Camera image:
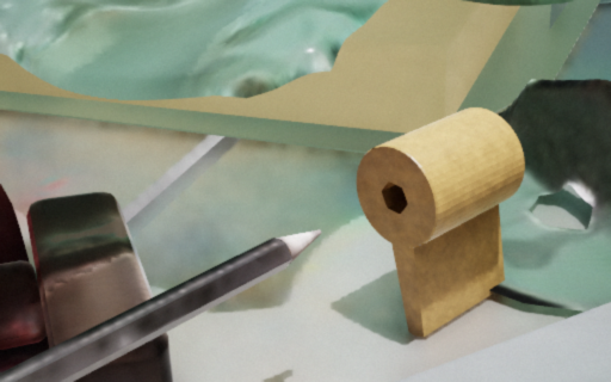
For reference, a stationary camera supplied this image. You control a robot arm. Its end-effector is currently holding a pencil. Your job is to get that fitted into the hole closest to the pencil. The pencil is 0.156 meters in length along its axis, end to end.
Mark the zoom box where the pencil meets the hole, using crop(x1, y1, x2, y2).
crop(180, 100, 450, 370)
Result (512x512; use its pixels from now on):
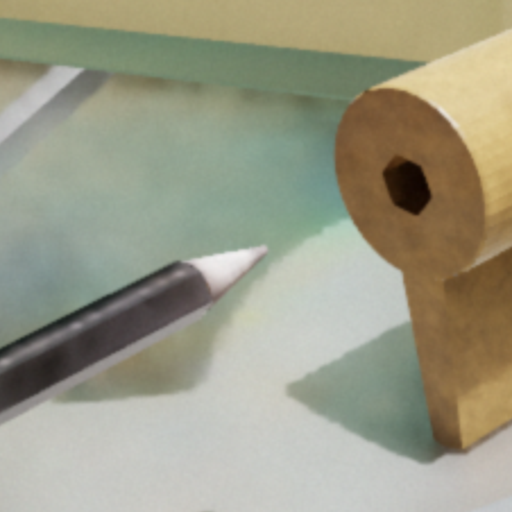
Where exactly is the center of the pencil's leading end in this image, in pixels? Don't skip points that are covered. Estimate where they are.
(265, 249)
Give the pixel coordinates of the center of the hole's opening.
(406, 184)
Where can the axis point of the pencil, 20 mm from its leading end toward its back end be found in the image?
(143, 312)
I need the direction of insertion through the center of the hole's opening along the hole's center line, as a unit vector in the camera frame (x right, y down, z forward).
[0.73, -0.32, 0.60]
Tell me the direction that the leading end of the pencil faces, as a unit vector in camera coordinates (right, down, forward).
[0.70, -0.33, 0.63]
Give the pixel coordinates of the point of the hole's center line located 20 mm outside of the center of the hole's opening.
(297, 236)
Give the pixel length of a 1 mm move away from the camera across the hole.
5.1
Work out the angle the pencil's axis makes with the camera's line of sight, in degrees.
51
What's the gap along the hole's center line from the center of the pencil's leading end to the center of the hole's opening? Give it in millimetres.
26.4 mm
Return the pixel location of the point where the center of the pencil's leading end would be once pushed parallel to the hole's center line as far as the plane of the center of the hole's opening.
(412, 179)
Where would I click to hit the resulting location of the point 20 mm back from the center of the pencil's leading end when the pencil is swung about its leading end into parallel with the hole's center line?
(138, 309)
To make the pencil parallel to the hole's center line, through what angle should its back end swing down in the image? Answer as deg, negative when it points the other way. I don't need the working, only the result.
-1
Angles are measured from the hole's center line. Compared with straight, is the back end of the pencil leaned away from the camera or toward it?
Toward the camera
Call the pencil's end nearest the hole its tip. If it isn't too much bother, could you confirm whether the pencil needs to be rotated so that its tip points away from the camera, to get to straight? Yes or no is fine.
No
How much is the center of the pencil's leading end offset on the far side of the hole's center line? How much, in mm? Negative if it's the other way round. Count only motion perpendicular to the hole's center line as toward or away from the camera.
-1.5
